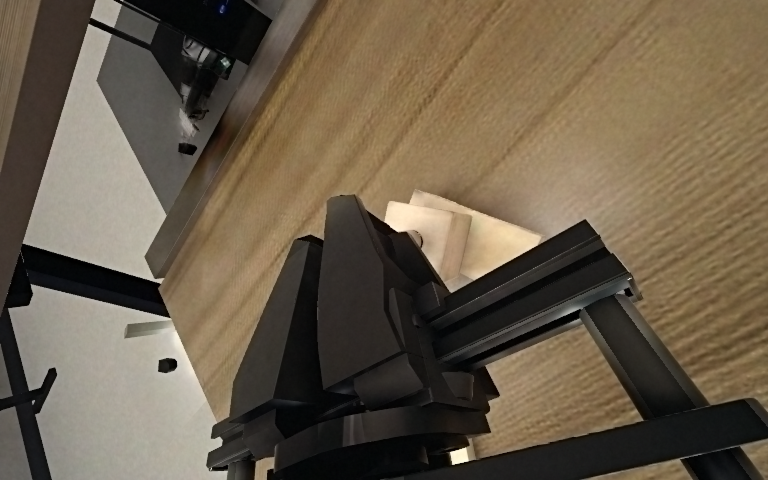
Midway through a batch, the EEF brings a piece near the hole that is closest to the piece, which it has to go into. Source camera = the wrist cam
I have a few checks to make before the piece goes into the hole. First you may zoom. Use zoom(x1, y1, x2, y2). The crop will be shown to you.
zoom(360, 190, 460, 290)
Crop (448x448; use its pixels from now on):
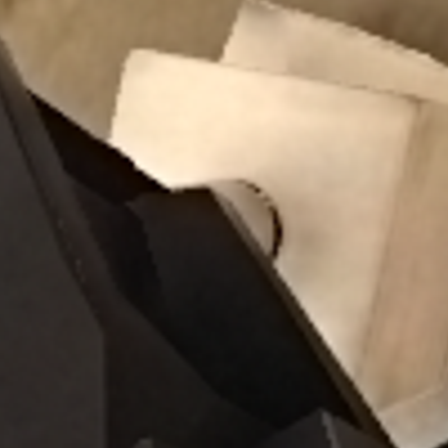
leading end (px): [227, 230]
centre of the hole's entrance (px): [231, 233]
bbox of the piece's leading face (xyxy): [180, 179, 276, 281]
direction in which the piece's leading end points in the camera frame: [0.45, -0.08, 0.89]
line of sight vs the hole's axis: 25 degrees
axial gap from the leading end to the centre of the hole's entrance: 0.2 cm
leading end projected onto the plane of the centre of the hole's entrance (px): [235, 230]

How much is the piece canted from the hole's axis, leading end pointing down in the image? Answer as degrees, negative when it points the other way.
-4

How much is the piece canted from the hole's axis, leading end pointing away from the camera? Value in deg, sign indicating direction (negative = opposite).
3
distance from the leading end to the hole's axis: 0.0 cm
